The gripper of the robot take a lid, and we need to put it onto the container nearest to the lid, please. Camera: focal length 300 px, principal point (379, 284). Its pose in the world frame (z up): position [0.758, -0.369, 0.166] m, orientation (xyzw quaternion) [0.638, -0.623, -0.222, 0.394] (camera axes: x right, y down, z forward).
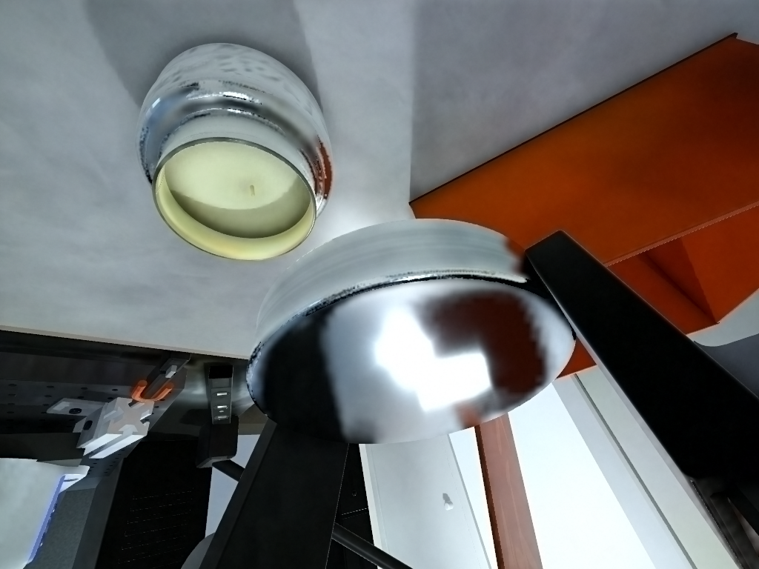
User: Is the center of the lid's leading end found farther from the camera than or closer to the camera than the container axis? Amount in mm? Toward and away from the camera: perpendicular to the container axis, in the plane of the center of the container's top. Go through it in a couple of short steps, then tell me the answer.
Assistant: Leading end at (403, 336), container at (242, 211)
Gap along the axis ≈ 74.5 mm
Pushed straight on, it lands at (353, 161)
Its miss has a component of 50.6 px closer to the camera
Scale that way ≈ 2.25 px/mm
Offset = 50.6 / 2.25 = 22.5 mm
Answer: Closer, 22.5 mm

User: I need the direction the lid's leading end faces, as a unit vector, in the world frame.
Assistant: [-0.13, -0.12, -0.98]

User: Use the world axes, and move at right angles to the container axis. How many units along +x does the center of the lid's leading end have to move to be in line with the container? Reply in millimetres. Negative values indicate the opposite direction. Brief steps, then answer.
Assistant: Move right ≈ -42.9 mm, along [-0.03, -1.00, 0.00]
Move farther from the camera ≈ 22.5 mm, along [-1.00, 0.03, 0.00]
x: -42.9 × -0.03 + 22.5 × -1.0 = -21.2 mm
Answer: -21.2

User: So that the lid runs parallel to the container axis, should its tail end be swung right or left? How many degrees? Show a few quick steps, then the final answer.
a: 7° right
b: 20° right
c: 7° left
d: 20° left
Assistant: Leading end at (403, 336)
10 mm back along its center line: (411, 376)
If it were straight, that would be at (415, 378)
The difference has a component of 5.7 px left
At about 4.56 px/mm, that's 5.7 / 4.56 = 1.3 mm
Its tail end leans asin(1.3 / 10) = 7° that way, so its leading end points right
Answer: a

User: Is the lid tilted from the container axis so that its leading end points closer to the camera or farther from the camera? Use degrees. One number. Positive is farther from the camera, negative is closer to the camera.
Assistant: 7

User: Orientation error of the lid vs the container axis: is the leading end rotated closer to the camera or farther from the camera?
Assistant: Farther

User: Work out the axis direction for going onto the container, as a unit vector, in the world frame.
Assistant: [0.00, 0.00, -1.00]

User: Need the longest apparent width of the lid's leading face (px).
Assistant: 289 px

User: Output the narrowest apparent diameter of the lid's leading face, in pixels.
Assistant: 176 px

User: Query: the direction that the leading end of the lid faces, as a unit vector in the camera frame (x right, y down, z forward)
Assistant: [-0.10, -0.70, 0.71]

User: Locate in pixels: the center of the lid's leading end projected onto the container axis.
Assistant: (223, 399)
